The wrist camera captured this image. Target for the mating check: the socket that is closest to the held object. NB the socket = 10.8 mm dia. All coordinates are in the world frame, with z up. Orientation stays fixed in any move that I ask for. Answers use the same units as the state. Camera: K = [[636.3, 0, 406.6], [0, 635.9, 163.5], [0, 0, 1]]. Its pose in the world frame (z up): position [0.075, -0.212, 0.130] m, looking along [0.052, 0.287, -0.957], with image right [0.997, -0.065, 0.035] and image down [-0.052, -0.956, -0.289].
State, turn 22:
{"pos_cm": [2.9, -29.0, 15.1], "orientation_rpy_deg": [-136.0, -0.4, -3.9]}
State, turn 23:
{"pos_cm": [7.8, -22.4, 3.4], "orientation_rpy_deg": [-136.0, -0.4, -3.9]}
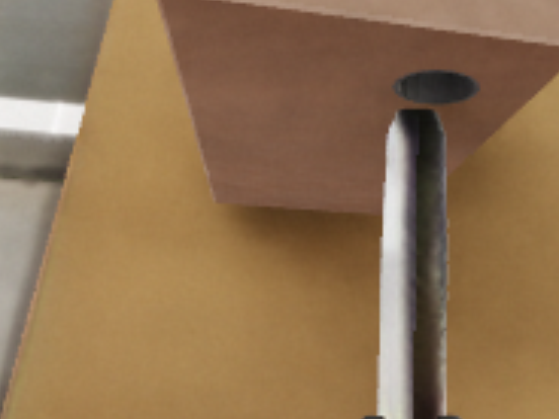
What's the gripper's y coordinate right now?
-22.4
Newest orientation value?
[-136.0, -0.4, -3.9]
